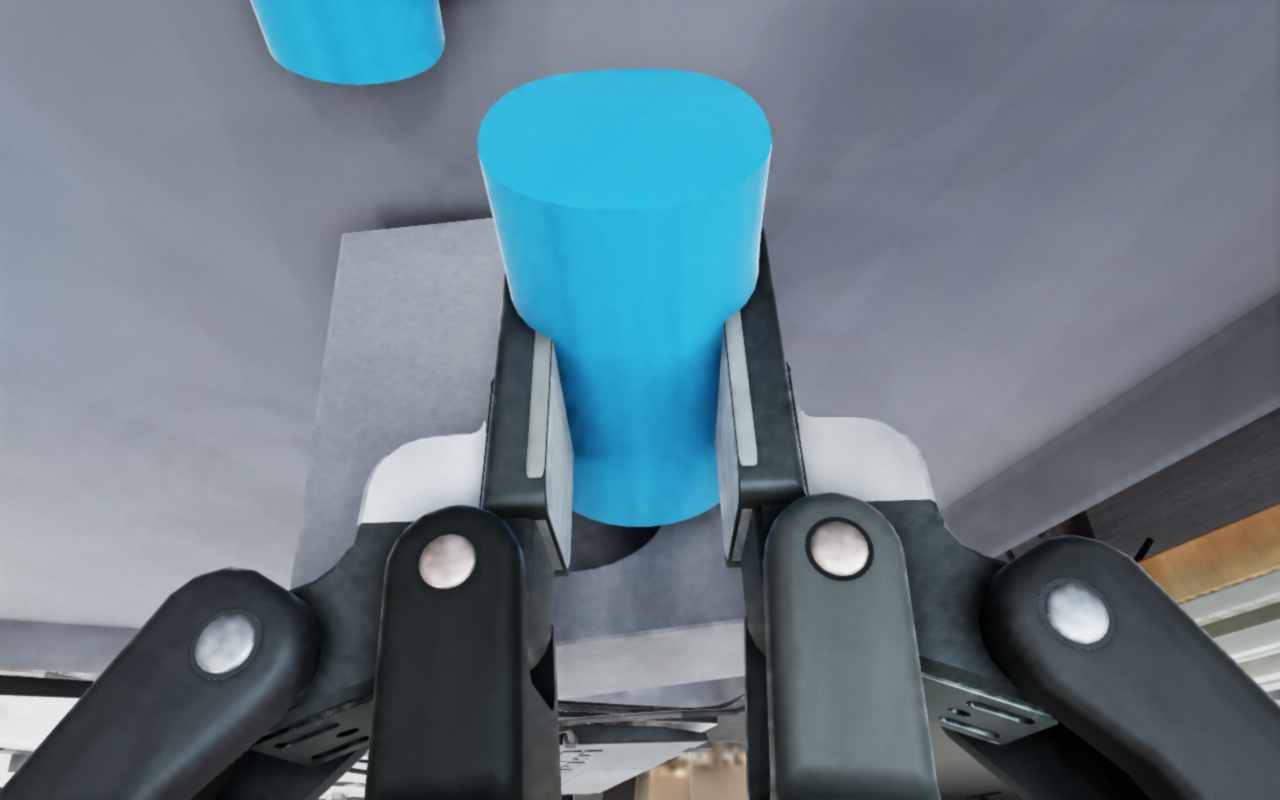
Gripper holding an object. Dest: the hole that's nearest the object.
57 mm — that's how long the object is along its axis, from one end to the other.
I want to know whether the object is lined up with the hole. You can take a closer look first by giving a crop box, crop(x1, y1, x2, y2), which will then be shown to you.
crop(370, 60, 1060, 750)
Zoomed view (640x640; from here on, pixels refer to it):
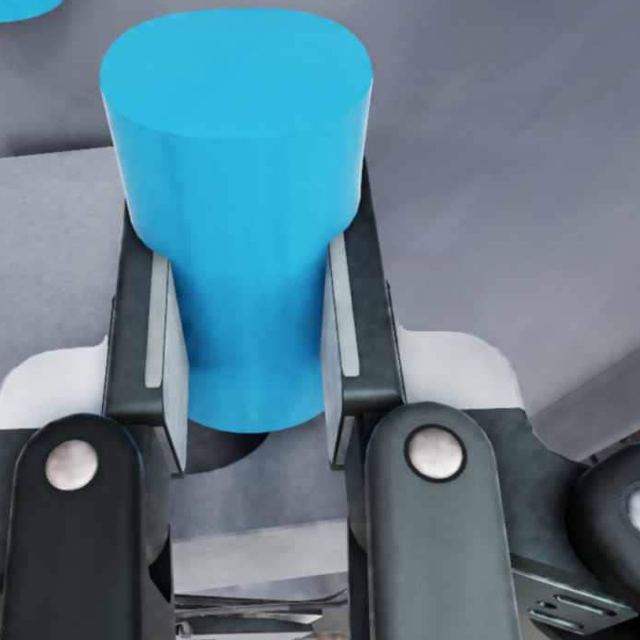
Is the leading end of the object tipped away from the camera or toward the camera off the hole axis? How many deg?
4.1° toward
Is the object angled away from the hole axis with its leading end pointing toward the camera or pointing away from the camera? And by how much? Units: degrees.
4.1° toward
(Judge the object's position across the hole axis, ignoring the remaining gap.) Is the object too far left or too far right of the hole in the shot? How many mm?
Right, 12.2 mm
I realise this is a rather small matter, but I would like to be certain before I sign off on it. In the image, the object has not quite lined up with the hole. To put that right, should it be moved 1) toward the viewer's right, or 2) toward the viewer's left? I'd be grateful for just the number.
2
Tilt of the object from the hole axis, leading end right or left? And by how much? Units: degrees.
2.1° left
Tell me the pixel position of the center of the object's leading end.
(253, 369)
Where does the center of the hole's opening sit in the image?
(189, 409)
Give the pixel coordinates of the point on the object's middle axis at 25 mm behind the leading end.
(252, 271)
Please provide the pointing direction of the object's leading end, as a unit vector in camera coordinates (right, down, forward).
[0.01, 0.61, 0.79]
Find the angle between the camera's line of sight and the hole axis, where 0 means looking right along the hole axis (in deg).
26.2
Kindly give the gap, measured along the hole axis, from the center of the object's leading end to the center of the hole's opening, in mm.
12.1
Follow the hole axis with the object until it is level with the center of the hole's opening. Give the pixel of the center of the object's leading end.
(255, 400)
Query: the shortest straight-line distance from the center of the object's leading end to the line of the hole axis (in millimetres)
12.2
